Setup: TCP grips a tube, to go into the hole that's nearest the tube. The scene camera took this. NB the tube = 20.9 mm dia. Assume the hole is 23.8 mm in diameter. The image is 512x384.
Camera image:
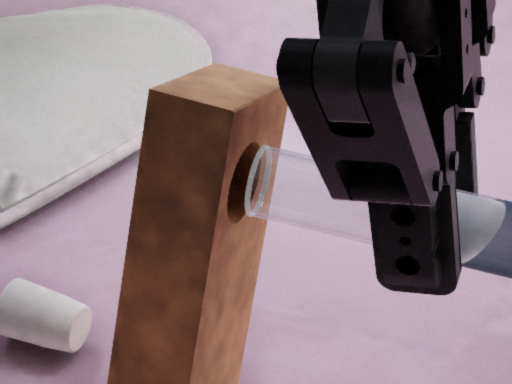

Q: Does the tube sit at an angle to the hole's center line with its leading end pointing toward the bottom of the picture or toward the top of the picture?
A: down
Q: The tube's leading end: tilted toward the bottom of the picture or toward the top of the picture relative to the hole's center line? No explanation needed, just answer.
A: down
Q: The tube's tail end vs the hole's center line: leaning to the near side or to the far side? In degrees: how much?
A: far side, 5°
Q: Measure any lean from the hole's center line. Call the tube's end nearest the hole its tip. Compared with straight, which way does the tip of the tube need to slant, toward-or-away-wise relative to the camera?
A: Away from the camera
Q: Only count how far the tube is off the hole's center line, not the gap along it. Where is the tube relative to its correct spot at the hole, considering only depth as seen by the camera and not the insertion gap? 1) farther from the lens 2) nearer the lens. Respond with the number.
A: 1
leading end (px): [255, 180]
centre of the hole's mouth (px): [244, 183]
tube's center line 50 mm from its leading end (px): [428, 220]
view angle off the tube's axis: 77°
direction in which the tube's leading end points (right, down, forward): [-0.95, -0.22, 0.22]
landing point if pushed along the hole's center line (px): [249, 178]
